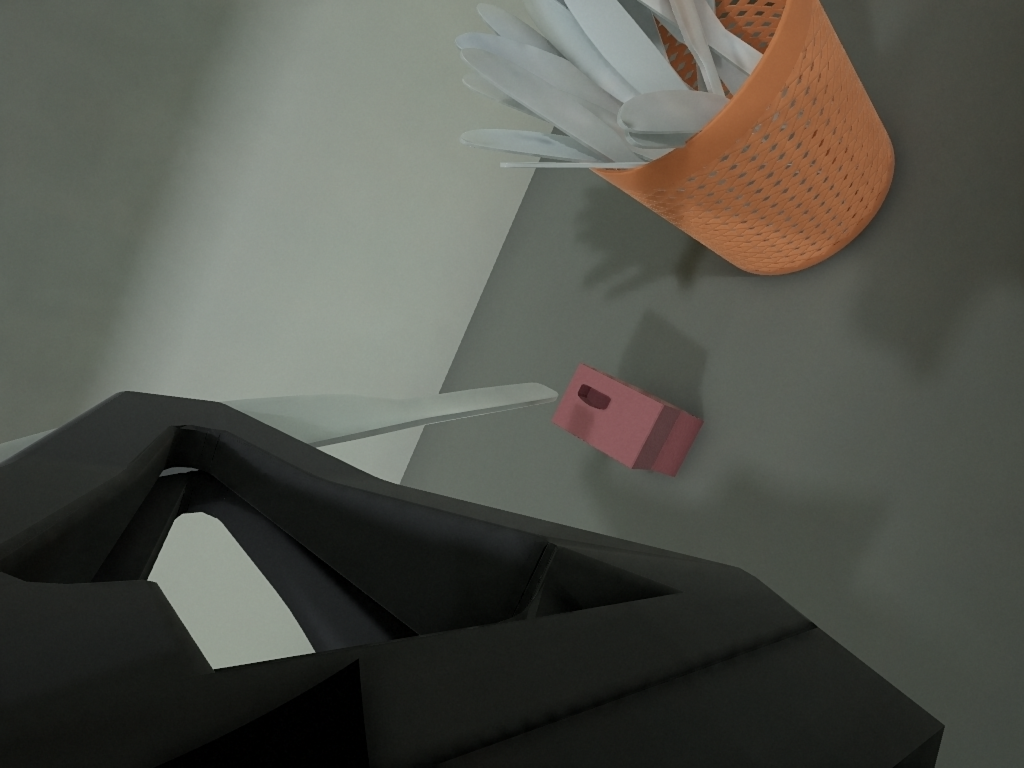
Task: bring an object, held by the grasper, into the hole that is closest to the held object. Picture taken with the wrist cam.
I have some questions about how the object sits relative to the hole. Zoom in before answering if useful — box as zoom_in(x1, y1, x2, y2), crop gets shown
zoom_in(440, 280, 670, 510)
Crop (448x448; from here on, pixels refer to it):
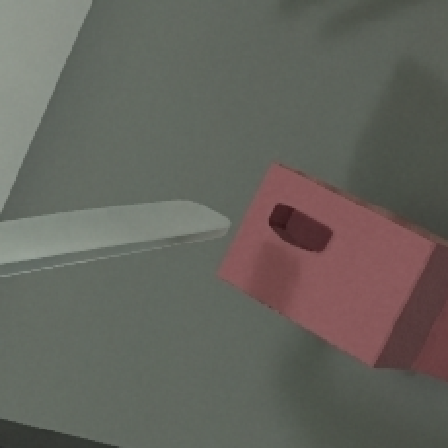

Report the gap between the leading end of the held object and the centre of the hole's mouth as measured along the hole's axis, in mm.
54.8

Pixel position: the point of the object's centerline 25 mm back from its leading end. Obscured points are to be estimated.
(158,223)

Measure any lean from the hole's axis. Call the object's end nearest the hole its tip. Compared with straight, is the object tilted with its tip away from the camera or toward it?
It's tilted with its tip away from the camera.

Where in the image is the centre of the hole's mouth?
(298,229)

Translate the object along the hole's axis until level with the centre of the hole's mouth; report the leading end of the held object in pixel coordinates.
(321,246)

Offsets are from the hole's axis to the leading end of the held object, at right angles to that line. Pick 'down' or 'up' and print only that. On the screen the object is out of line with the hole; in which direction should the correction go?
up

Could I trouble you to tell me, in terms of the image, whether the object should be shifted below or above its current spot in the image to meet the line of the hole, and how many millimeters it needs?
Above, 2.3 mm

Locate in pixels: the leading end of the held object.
(210,215)

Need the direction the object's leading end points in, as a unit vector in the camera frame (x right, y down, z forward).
[0.40, -0.04, 0.91]

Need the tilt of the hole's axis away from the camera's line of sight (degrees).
24

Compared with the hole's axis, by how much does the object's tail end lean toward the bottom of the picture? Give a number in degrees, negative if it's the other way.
+8

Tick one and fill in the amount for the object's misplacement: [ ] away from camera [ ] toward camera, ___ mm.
Toward camera, 6.6 mm
